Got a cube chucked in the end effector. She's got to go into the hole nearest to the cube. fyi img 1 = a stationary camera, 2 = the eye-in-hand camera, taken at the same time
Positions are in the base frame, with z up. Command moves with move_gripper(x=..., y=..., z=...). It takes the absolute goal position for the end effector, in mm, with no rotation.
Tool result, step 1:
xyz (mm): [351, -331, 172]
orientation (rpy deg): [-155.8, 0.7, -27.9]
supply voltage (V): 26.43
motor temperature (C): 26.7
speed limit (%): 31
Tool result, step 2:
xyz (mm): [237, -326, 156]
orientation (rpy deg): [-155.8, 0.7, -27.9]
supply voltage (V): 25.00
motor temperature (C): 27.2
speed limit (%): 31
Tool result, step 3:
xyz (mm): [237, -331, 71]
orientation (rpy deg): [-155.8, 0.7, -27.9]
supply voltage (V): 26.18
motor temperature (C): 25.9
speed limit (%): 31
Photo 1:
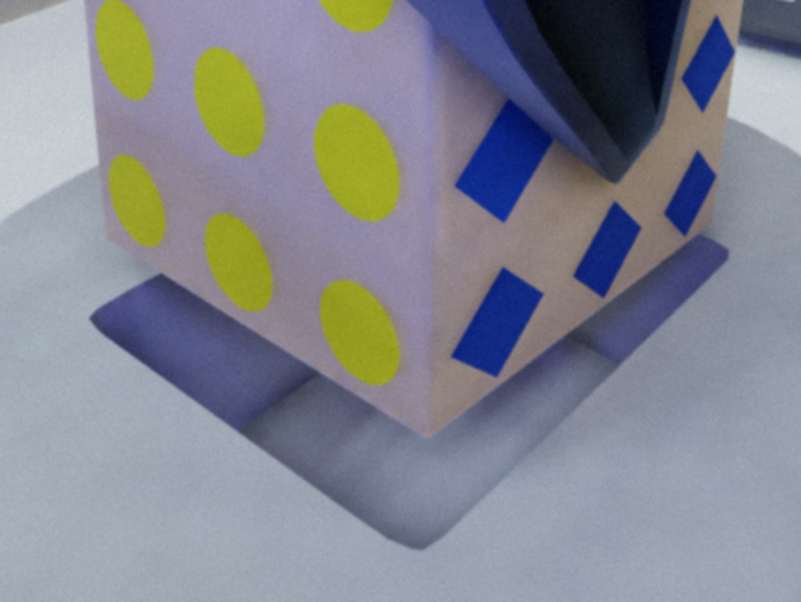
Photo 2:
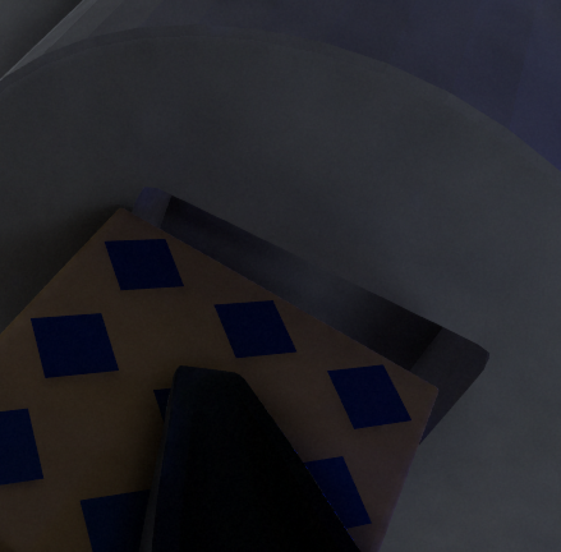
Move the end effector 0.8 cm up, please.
move_gripper(x=237, y=-331, z=79)

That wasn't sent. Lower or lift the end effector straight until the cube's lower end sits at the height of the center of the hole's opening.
move_gripper(x=237, y=-331, z=67)
